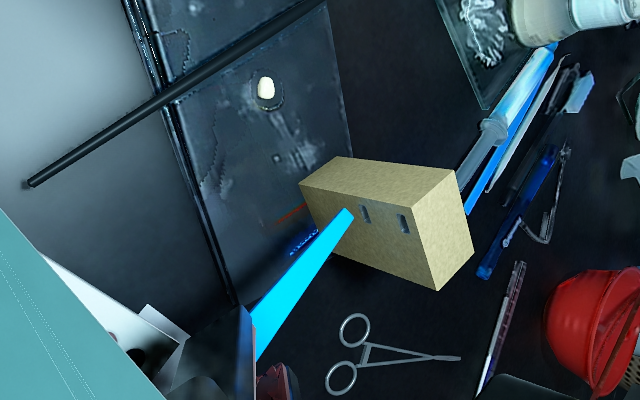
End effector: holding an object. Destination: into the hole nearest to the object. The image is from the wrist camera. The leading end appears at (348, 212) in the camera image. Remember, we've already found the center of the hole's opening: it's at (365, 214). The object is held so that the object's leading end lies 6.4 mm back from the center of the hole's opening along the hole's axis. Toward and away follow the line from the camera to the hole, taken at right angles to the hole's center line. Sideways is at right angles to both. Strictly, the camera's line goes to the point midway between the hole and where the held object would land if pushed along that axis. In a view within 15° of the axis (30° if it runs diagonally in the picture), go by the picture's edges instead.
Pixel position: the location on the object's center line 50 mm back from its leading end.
(279, 301)
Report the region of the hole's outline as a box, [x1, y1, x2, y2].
[358, 205, 371, 223]
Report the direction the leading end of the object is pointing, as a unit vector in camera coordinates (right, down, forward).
[0.47, -0.53, 0.70]
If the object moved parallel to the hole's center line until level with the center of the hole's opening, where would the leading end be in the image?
(359, 203)
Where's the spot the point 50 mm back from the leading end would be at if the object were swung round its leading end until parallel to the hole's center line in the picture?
(248, 293)
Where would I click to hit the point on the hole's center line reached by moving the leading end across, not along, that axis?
(354, 223)
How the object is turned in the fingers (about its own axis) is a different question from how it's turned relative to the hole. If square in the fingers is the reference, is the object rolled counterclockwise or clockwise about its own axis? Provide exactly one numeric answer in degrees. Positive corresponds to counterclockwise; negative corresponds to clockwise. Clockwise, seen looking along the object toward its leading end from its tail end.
2
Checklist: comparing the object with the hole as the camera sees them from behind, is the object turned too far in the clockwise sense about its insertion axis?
No
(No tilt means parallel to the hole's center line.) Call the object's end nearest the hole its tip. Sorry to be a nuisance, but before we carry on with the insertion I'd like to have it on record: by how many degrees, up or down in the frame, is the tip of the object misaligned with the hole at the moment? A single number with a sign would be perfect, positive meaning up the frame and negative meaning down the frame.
+9°
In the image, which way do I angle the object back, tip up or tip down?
Tip down
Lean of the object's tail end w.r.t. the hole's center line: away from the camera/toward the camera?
Toward
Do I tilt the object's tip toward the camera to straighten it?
Yes.
